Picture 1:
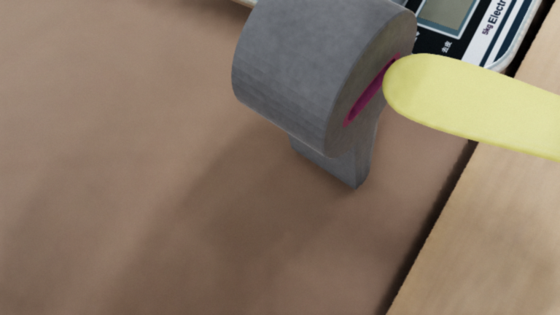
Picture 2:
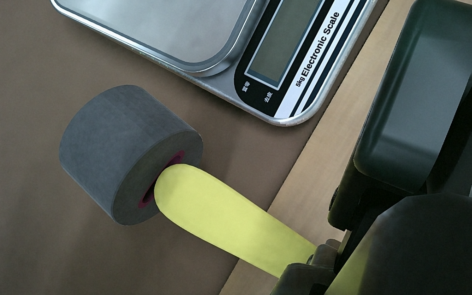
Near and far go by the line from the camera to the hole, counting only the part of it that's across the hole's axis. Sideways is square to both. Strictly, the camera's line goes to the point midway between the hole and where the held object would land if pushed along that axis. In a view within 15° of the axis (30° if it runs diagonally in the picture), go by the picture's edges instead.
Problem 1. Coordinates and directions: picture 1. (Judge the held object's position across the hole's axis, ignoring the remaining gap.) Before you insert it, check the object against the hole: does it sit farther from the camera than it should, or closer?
Closer

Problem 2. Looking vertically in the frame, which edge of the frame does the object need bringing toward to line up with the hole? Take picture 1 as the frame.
The bottom edge

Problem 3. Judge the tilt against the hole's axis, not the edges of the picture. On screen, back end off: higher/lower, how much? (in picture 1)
Higher, 10°

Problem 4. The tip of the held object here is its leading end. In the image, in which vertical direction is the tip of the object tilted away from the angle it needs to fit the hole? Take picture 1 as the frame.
Down

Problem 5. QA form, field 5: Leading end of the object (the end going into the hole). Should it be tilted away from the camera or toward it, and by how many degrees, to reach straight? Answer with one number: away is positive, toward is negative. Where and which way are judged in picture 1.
3°
